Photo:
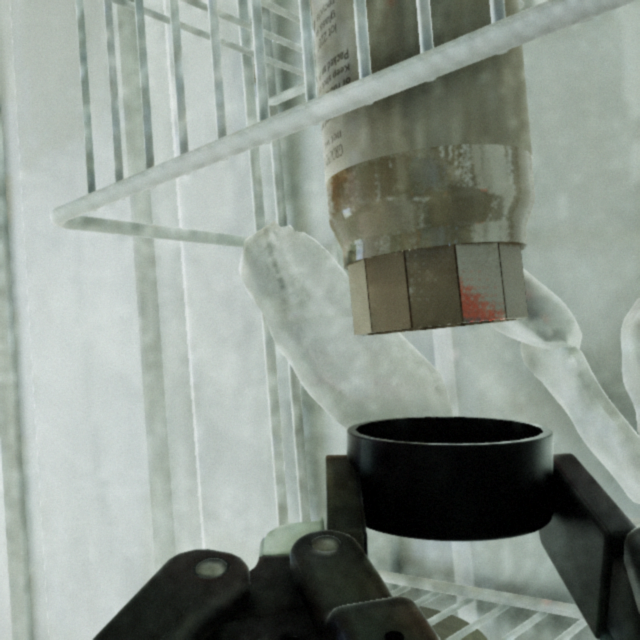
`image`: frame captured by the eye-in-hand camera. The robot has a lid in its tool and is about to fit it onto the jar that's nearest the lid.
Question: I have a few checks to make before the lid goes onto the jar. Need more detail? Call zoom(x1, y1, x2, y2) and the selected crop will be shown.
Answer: zoom(270, 210, 640, 580)
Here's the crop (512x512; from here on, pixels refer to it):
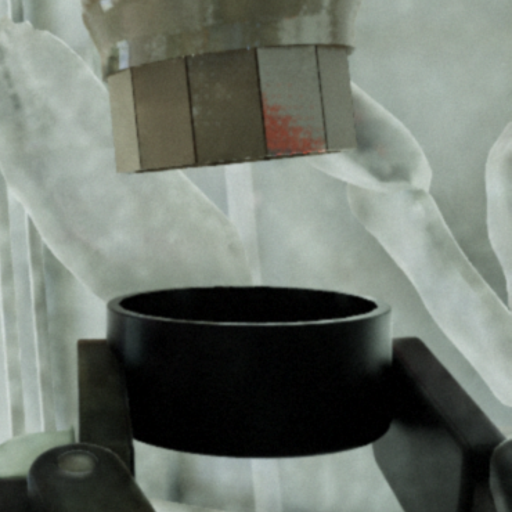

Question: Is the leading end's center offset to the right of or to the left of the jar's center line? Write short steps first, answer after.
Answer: Leading end at (245, 302), jar at (235, 162)
Gap along the axis ≈ 22.5 mm
Pushed straight on, it lands at (231, 162)
Its miss has a component of 4.5 px to the left
Scale that way ≈ 6.23 px/mm
Offset = 4.5 / 6.23 = 0.7 mm
Final answer: left

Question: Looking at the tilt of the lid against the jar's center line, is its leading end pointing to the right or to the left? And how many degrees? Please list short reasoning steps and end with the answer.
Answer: Leading end at (245, 302)
10 mm back along its center line: (246, 365)
If it were straight, that would be at (251, 365)
The difference has a component of 5.1 px to the left
At about 6.33 px/mm, that's 5.1 / 6.33 = 0.8 mm
Its tail end leans asin(0.8 / 10) = 5° that way, so its leading end points to the right
Final answer: 5° right

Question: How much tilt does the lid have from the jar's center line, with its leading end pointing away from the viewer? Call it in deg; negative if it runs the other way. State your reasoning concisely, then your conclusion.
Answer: If it were straight, the lid would be seen about 97° from end-on
It's seen about 98° from end-on
Its tail end leans 98 - 97 = 1° away from the viewer, so its leading end points toward the viewer
Final answer: -1
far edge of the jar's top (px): (235, 164)
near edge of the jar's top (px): (236, 160)
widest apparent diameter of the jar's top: 239 px
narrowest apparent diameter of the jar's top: 4 px
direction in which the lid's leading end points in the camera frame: [-0.02, -1.00, 0.01]
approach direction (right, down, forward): [-0.09, -0.99, 0.04]
